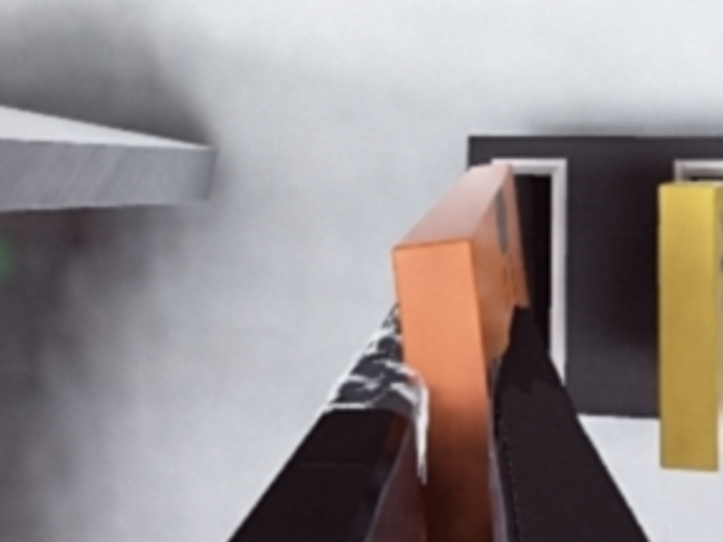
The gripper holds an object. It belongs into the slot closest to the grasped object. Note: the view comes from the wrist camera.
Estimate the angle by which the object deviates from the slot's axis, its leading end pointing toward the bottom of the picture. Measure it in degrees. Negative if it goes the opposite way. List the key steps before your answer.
Leading end at [502, 267]
50 mm back along its center line: [484, 334]
If it were straight, that would be at [408, 299]
The difference has a component of 34.0 px toward the bottom of the picture
At about 8.44 px/mm, that's 34.0 / 8.44 = 4.0 mm
Its rear end leans asin(4.0 / 50) = 5° that way, so its leading end points toward the top of the picture
Answer: -5

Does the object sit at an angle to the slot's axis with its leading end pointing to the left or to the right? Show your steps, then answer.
Leading end at [502, 267]
50 mm back along its center line: [484, 334]
If it were straight, that would be at [408, 299]
The difference has a component of 74.1 px to the right
At about 7.93 px/mm, that's 74.1 / 7.93 = 9.3 mm
Its rear end leans asin(9.3 / 50) = 11° that way, so its leading end points to the left
Answer: left

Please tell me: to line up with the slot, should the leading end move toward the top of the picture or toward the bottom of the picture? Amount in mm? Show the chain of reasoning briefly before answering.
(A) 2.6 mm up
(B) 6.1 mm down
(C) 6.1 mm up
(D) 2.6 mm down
Leading end at [502, 267], slot at [527, 271]
Gap along the axis ≈ 23.1 mm
Pushed straight in, it lands at [531, 257]
Its miss has a component of 14.3 px toward the top of the picture
Scale that way ≈ 5.52 px/mm
Offset = 14.3 / 5.52 = 2.6 mm
Answer: D

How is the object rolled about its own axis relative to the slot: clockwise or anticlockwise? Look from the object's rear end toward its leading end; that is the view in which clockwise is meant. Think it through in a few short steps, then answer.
Across its leading end, its midline runs from [481, 269] to [523, 264]
Matched to the slot, that would run from [481, 267] to [524, 267]
So it's rolled about 7° anticlockwise
Answer: anticlockwise

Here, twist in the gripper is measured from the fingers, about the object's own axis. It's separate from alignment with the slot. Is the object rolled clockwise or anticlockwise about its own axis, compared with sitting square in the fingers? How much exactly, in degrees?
8° anticlockwise

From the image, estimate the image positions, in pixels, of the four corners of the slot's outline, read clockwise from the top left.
[501, 168], [556, 169], [554, 379], [498, 375]

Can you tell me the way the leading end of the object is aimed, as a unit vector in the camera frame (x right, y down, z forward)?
[0.03, 0.05, 1.00]
